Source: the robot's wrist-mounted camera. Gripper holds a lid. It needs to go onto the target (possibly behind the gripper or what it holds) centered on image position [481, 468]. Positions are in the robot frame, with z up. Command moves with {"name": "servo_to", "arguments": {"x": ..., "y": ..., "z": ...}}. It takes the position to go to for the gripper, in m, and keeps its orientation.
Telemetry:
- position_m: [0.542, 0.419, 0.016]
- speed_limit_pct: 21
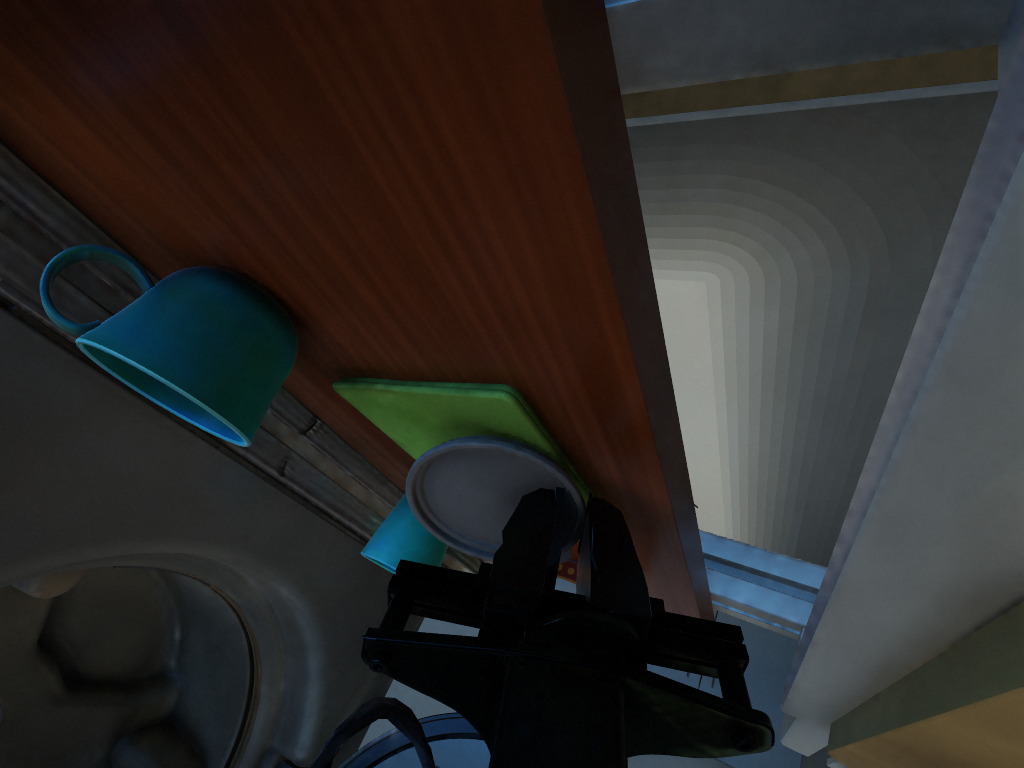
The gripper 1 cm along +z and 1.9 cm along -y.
{"name": "servo_to", "arguments": {"x": 0.542, "y": 0.400, "z": 0.026}}
